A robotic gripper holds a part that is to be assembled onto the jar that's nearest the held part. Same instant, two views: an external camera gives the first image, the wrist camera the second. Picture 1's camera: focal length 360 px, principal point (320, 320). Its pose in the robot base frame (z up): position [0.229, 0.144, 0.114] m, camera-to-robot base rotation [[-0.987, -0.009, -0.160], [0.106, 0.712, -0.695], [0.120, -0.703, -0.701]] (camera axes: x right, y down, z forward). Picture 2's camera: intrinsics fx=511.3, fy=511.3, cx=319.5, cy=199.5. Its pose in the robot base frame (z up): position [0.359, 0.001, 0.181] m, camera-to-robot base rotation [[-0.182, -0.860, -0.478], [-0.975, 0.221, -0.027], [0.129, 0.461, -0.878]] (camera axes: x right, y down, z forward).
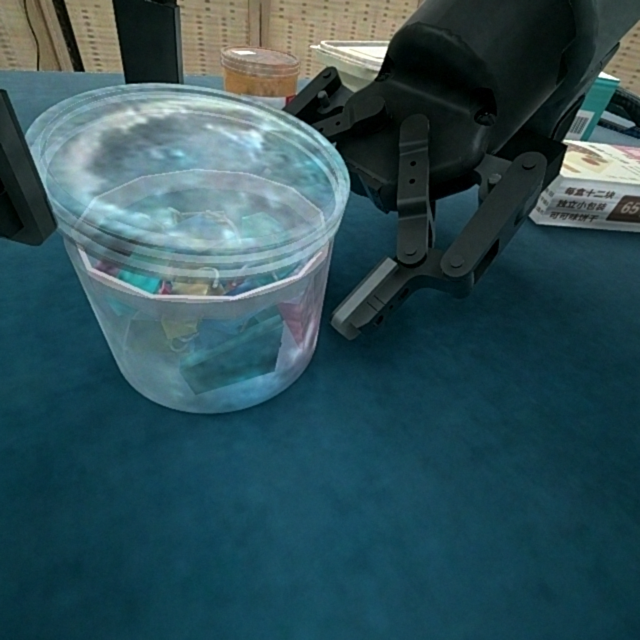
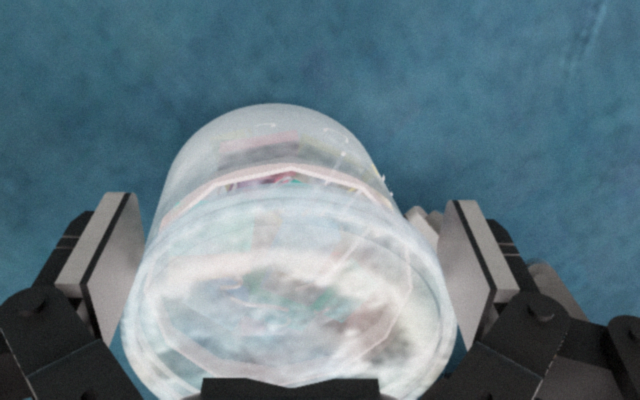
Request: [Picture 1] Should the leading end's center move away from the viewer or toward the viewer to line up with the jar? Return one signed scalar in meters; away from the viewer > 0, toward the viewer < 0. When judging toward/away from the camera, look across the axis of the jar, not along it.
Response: -0.0019
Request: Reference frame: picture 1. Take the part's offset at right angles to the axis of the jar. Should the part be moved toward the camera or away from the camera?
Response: toward the camera
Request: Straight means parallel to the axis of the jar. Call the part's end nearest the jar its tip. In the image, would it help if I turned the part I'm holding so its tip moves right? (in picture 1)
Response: Yes
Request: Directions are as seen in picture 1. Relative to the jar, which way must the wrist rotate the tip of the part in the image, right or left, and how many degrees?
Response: Right, 3.9 degrees
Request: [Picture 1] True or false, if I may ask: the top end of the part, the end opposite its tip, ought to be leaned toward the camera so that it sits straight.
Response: False
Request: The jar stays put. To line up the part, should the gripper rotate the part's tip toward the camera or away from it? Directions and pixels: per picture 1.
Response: Rotate the tip 7.4° toward the camera.
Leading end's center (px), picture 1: (206, 182)
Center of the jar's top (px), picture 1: (210, 220)
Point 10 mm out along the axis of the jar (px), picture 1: (208, 196)
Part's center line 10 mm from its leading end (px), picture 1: (205, 155)
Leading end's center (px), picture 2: (291, 315)
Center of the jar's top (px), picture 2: (282, 290)
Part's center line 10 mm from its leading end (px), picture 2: (290, 339)
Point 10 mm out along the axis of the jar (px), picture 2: (284, 308)
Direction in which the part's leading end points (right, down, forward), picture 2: [-0.03, -0.56, 0.83]
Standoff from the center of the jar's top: 0.0144 m
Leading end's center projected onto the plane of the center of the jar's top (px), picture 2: (288, 288)
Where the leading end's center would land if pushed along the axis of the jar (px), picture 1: (210, 218)
